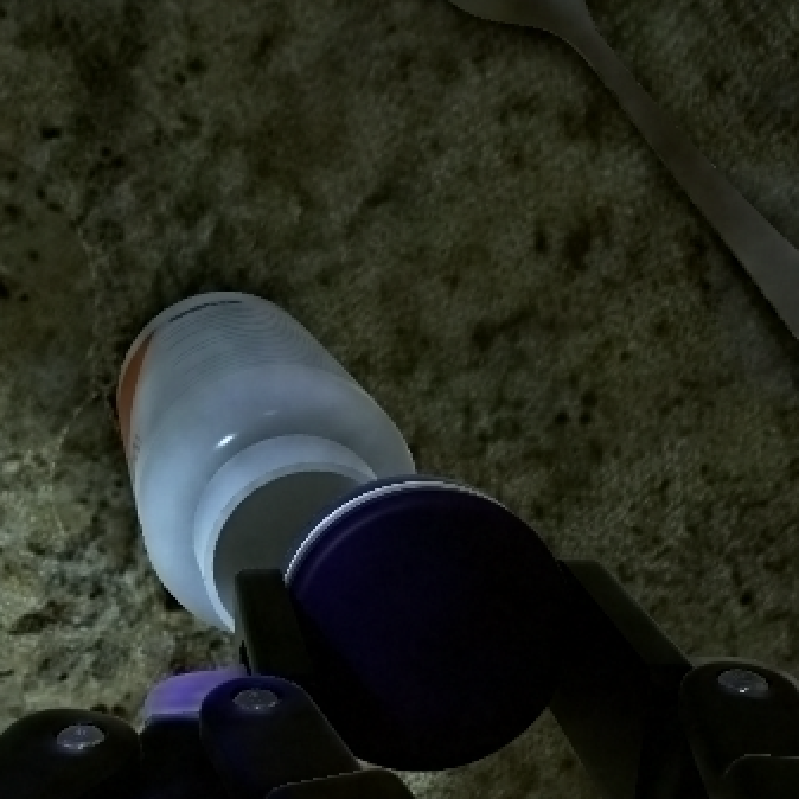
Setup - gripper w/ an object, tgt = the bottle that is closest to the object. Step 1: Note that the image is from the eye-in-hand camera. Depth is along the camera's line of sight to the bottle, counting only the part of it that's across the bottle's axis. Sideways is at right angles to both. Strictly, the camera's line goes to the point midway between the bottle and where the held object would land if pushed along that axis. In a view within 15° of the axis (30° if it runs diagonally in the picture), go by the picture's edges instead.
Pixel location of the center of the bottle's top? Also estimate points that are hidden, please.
x=307, y=561

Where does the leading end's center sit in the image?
x=408, y=609

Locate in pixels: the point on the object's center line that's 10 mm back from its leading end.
x=423, y=629

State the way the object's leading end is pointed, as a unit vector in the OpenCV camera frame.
[-0.03, -0.23, 0.97]

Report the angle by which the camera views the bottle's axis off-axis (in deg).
26 degrees

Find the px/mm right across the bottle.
6.2

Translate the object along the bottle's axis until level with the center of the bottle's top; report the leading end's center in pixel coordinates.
x=371, y=552

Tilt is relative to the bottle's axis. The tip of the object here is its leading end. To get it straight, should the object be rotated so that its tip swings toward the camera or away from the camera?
Toward the camera

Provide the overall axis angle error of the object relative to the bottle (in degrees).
11 degrees
